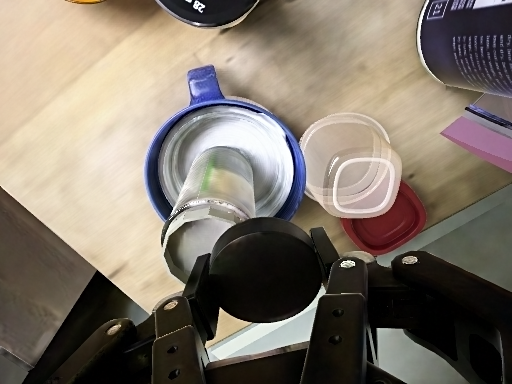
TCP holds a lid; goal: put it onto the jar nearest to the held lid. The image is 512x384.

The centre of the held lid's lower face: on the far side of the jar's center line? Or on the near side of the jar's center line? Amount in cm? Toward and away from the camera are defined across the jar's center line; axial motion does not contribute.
0.18 cm to the far side
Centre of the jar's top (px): (208, 256)
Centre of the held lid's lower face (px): (264, 263)
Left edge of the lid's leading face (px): (209, 263)
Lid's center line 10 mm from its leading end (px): (265, 277)
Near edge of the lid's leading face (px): (267, 216)
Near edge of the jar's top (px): (207, 215)
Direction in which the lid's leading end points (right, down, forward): [-0.04, -0.41, 0.91]
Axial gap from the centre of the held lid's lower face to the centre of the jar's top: 0.29 cm
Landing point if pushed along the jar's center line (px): (263, 260)
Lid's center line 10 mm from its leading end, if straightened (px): (265, 278)
